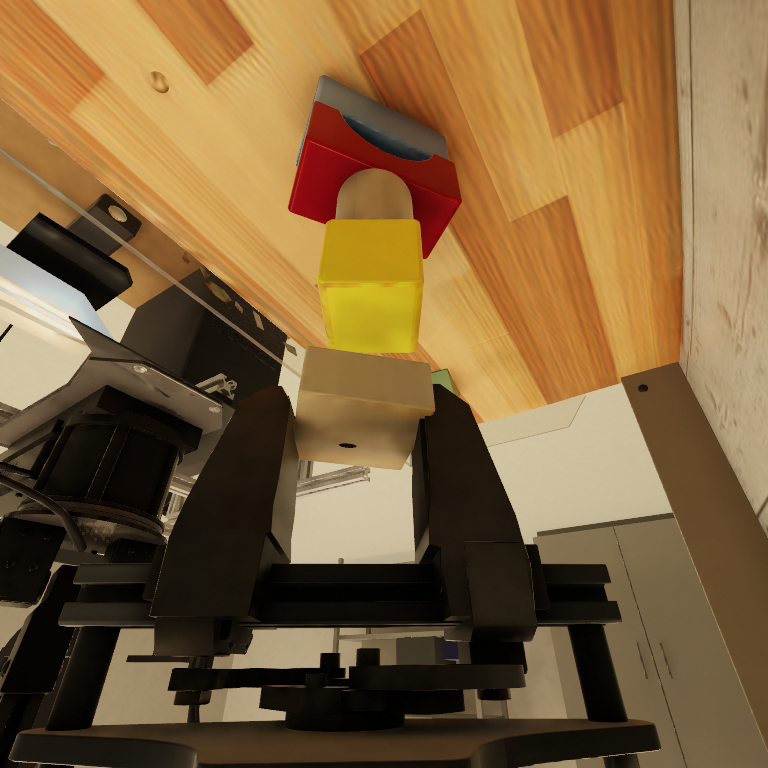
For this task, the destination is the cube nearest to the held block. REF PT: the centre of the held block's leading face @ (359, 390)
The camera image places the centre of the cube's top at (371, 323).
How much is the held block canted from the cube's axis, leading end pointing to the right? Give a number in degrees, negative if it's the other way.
-1
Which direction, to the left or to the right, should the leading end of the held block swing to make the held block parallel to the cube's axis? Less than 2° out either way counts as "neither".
neither
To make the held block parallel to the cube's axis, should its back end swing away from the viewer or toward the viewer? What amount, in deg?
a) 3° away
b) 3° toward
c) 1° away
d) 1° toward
a
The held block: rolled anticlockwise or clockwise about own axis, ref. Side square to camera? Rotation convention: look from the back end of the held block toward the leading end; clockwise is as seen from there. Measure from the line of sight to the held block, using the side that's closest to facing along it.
Clockwise
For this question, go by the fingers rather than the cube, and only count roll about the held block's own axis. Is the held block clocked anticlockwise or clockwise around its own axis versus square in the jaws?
Clockwise
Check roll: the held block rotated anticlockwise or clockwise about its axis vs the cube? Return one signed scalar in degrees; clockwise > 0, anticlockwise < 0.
13
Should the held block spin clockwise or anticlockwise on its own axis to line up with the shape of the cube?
Anticlockwise
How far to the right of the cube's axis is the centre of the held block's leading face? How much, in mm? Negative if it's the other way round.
-2.7
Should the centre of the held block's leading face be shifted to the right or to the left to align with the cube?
Right
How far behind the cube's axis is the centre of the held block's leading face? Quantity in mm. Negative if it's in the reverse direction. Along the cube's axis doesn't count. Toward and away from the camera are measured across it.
-0.2
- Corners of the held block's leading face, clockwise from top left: (306, 343), (431, 361), (399, 426), (297, 414)
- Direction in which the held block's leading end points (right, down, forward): [-0.01, -0.79, 0.62]
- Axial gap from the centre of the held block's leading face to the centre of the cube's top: 24.0 mm
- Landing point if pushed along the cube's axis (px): (362, 322)
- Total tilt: 3°
